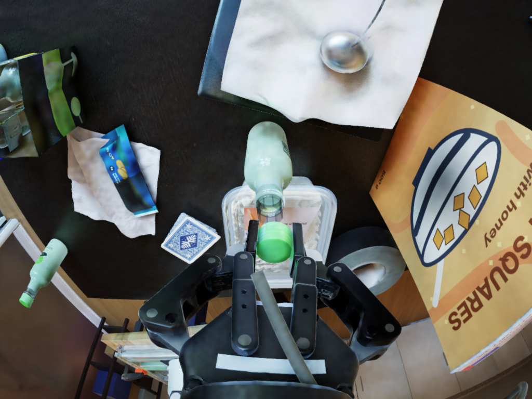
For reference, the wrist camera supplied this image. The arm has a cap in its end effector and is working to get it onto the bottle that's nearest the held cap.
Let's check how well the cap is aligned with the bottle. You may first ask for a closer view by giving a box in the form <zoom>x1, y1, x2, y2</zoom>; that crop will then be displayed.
<zoom>230, 170, 330, 270</zoom>
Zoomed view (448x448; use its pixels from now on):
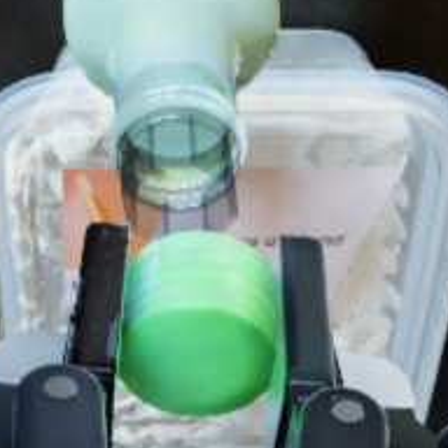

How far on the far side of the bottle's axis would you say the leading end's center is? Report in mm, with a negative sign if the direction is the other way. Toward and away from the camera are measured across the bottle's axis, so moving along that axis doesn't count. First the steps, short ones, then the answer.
Leading end at (200, 288), bottle at (180, 205)
Gap along the axis ≈ 13.7 mm
Pushed straight on, it lands at (197, 235)
Its miss has a component of 30.9 px to the far side
Scale that way ≈ 4.45 px/mm
Offset = 30.9 / 4.45 = 6.9 mm
Final answer: 6.9

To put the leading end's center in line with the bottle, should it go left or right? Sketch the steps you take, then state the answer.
Leading end at (200, 288), bottle at (180, 205)
Gap along the axis ≈ 13.7 mm
Pushed straight on, it lands at (197, 235)
Its miss has a component of 15.1 px right
Scale that way ≈ 5.8 px/mm
Offset = 15.1 / 5.8 = 2.6 mm
Final answer: Left

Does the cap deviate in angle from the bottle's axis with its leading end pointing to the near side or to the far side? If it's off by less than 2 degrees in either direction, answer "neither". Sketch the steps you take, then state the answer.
If it were straight, the cap would be seen about 43° from end-on
It's seen about 43° from end-on
Its rear end leans 43 - 43 = 0°
Final answer: neither

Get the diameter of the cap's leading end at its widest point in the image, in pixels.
155 px

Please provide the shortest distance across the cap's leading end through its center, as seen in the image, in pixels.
112 px

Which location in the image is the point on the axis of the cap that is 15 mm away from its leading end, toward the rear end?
(196, 353)

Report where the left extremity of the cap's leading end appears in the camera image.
(122, 288)

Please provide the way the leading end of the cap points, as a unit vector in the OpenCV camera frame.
[0.06, -0.58, 0.81]

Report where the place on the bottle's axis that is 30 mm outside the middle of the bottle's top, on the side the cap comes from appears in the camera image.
(185, 328)

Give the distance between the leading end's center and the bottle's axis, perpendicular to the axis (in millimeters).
7.4 mm
